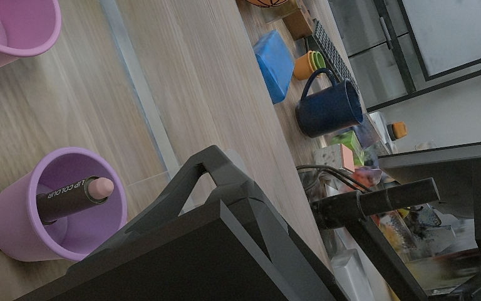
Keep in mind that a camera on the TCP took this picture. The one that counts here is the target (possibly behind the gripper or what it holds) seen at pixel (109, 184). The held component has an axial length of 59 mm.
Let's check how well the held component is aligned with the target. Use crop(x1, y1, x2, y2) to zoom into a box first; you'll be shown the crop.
crop(70, 150, 170, 250)
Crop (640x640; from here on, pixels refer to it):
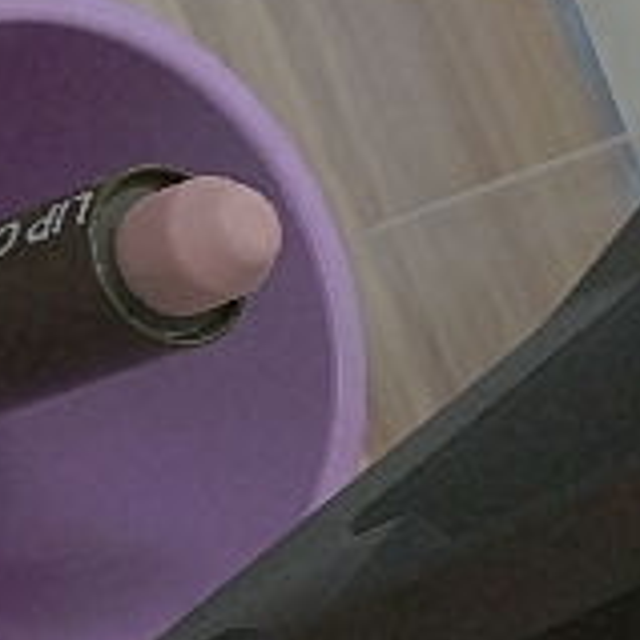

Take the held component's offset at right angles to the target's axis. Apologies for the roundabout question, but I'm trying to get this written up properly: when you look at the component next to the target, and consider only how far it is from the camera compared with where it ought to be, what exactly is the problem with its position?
It's too far from the camera

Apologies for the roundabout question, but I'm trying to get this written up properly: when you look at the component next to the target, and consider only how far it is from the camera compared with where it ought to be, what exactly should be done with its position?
Move it closer to the camera
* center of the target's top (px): (255, 223)
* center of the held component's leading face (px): (432, 338)
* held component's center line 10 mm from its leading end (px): (529, 306)
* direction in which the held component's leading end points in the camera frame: [-0.84, 0.30, 0.45]
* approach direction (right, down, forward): [-0.83, 0.28, 0.49]
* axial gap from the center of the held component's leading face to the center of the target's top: 12.5 mm
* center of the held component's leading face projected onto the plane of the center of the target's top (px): (319, 374)
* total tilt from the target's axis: 2 deg
